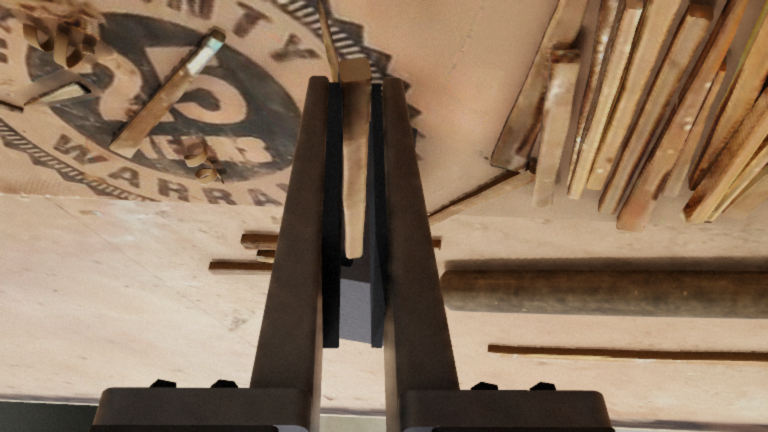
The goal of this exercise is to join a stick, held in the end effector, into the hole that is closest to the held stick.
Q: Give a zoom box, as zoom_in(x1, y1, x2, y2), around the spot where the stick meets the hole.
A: zoom_in(280, 150, 440, 310)
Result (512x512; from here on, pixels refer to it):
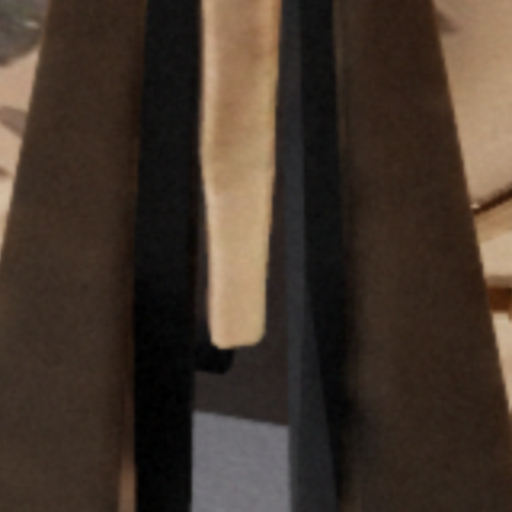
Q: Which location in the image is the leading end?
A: (235, 324)
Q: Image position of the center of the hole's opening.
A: (202, 346)
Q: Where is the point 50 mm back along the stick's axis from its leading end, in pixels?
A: (236, 56)
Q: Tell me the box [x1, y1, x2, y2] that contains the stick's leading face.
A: [206, 300, 264, 349]
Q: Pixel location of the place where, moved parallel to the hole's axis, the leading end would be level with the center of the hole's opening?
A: (237, 413)
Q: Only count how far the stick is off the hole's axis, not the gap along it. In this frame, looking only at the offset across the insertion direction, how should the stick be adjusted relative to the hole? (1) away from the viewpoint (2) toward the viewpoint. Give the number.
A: 1
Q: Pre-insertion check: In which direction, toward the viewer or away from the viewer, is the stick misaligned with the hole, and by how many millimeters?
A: Toward the viewer, 7.6 mm
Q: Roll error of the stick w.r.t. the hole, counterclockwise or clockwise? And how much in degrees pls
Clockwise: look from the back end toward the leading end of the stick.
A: counterclockwise, 20°
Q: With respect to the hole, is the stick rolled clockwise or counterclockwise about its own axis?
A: counterclockwise
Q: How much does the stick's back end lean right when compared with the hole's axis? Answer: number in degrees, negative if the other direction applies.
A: +1
